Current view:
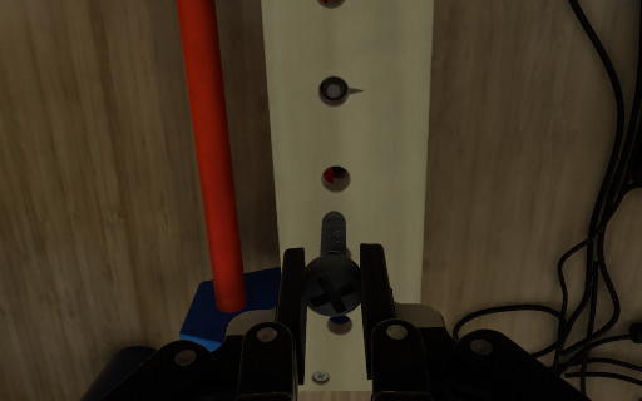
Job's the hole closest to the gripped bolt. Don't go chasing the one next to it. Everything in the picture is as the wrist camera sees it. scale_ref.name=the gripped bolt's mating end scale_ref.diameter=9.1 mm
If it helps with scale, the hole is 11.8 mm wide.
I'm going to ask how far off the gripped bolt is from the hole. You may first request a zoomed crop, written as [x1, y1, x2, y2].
[270, 120, 420, 270]
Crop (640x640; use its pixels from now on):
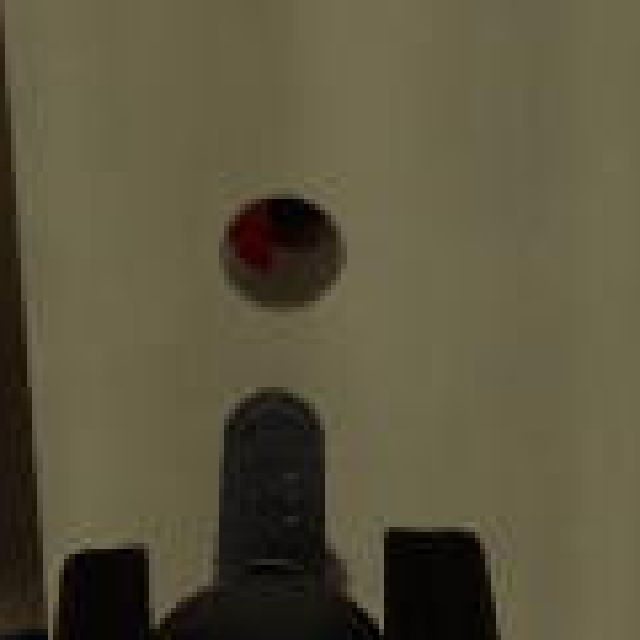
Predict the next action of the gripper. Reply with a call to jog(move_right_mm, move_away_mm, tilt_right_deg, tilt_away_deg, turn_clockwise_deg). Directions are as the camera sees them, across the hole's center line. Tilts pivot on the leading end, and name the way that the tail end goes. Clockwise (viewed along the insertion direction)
jog(0.4, 1.5, 0, -3, 0)
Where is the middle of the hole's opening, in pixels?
(282, 253)
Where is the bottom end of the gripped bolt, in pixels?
(274, 413)
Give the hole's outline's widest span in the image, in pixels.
115
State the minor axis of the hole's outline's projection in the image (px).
106
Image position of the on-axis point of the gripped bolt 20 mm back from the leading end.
(271, 530)
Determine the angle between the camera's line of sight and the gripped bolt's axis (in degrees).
29
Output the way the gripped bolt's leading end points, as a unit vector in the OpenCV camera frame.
[0.03, -0.46, 0.89]
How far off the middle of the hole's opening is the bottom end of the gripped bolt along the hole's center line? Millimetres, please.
41.3 mm
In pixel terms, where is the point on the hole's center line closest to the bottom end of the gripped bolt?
(278, 428)
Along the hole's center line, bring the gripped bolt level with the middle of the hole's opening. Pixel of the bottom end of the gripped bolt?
(278, 239)
